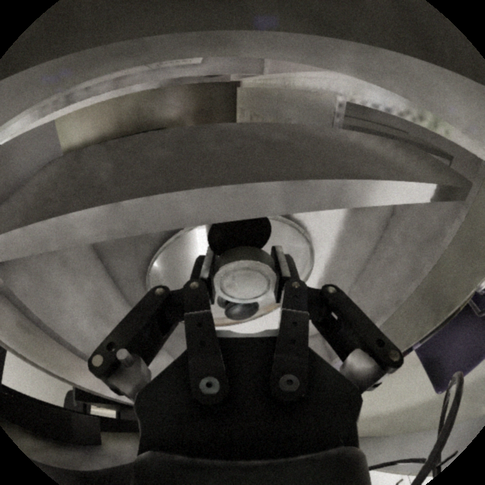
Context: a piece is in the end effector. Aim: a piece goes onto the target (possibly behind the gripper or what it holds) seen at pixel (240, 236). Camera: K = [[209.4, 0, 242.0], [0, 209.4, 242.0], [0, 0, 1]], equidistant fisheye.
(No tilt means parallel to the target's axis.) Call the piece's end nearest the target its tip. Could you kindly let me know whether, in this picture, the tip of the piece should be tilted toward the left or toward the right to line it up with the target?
The tip should be tilted toward the left.
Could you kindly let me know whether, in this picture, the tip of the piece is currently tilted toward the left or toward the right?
The tip is tilted toward the right.
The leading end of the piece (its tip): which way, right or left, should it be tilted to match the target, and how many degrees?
Left, 12°
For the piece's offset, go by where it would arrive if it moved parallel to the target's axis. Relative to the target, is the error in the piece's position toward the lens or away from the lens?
Away from the lens
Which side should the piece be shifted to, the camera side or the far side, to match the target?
The camera side, 22 mm.
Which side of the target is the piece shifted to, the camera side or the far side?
The far side, 22 mm.
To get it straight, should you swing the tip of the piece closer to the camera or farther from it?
closer
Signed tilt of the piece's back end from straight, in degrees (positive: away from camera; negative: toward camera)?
-6°
